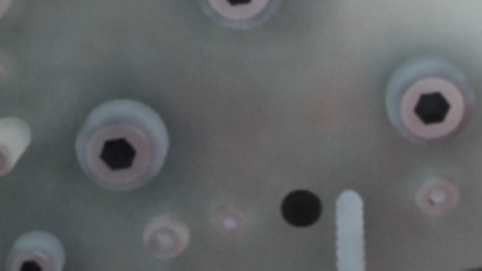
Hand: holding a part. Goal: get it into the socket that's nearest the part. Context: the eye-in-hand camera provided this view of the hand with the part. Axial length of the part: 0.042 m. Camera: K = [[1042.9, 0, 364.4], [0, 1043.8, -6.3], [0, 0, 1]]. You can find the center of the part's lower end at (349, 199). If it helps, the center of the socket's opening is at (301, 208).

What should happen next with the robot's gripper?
Tilt the part's back end 11° closer to the camera, pivoting on its leading end. Move the part 6.5 mm left and 12.5 mm farther from the camera. Then guide it straight in.
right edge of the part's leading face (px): (362, 199)
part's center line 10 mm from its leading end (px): (350, 251)
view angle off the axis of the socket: 26°
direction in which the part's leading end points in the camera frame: [-0.03, -0.44, 0.90]

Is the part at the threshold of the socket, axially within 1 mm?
no
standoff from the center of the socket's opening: 22.9 mm
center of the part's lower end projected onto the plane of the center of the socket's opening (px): (346, 130)
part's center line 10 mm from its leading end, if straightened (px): (350, 237)
